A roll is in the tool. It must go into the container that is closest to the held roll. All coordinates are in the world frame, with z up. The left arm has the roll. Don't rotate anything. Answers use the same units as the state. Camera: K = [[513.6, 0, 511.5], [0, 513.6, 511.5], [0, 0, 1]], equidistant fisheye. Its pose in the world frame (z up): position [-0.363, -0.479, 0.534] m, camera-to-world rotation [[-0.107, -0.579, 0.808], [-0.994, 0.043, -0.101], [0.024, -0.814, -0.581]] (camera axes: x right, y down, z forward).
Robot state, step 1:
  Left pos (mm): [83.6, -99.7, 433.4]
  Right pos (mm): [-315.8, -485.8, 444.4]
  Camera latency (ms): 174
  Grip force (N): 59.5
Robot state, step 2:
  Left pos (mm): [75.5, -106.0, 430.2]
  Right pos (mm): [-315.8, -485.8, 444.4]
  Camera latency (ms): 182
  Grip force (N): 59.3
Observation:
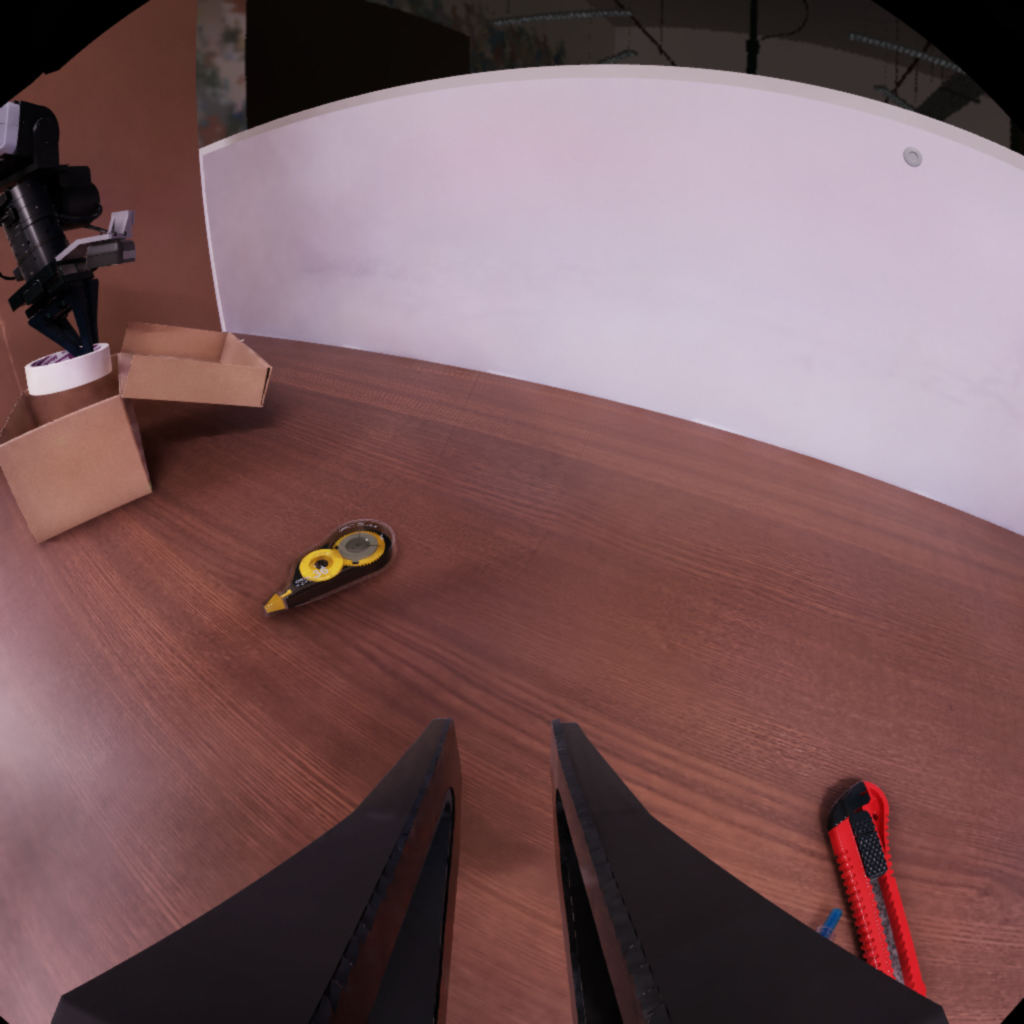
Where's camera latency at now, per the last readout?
182 ms

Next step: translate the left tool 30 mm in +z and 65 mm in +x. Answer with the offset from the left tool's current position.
[65.0, 0.0, 30.0]
